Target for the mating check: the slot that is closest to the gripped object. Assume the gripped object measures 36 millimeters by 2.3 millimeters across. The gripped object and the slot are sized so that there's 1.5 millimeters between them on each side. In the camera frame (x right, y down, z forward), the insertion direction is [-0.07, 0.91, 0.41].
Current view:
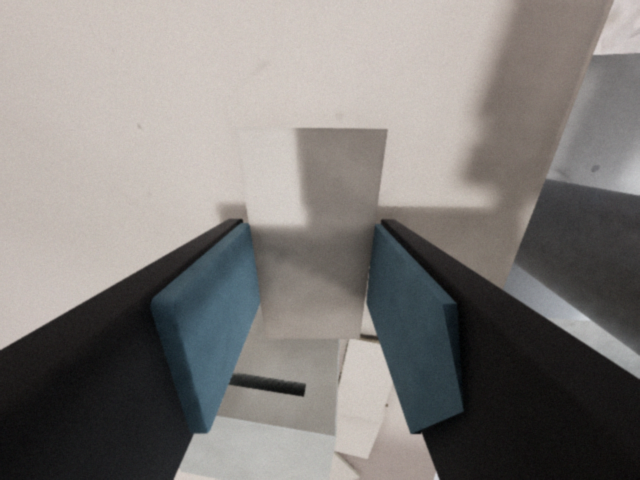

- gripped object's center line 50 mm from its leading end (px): (312, 214)
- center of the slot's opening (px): (258, 382)

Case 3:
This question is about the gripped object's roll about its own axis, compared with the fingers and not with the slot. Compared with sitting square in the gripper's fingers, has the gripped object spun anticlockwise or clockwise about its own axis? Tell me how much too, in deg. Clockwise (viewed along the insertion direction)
0.0°
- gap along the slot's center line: 24 mm
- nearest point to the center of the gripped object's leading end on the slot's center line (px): (255, 341)

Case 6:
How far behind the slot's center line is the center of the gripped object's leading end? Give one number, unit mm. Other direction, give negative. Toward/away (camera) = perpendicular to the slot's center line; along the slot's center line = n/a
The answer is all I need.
0
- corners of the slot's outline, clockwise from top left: (217, 369), (306, 383), (304, 396), (210, 381)

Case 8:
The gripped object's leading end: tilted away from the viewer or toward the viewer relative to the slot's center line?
away
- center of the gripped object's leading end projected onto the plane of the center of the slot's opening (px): (309, 376)

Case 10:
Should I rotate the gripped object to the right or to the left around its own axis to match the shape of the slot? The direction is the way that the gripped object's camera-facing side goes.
left

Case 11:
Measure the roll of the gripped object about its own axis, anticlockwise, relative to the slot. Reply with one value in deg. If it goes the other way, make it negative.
7.0
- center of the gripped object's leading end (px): (312, 336)
